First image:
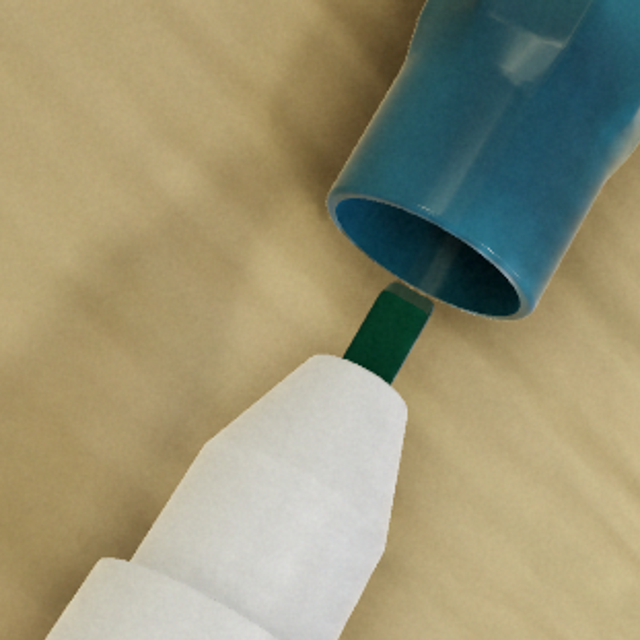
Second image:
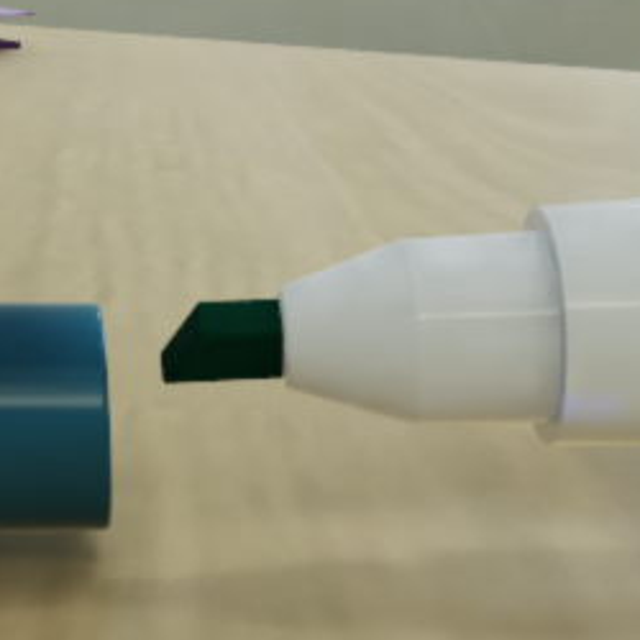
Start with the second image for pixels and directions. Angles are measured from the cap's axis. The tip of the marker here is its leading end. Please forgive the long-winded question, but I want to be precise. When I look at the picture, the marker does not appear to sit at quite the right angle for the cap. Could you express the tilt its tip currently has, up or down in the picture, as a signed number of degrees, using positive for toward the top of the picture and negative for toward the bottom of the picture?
-2°

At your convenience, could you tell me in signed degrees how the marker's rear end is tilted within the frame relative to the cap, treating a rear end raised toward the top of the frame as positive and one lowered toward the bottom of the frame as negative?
+2°

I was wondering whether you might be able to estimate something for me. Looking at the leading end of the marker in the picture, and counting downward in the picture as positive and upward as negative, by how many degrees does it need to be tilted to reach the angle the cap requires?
-2°

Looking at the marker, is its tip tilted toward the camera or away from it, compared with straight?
away

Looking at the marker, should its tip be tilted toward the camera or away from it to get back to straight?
toward

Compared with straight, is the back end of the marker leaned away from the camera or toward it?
Toward the camera

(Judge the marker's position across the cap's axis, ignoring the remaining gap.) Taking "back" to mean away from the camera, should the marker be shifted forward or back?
back

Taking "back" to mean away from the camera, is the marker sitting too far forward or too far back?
too far forward

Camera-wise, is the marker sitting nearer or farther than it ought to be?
nearer

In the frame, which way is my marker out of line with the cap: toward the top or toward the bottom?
top

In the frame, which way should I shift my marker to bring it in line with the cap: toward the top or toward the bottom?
bottom
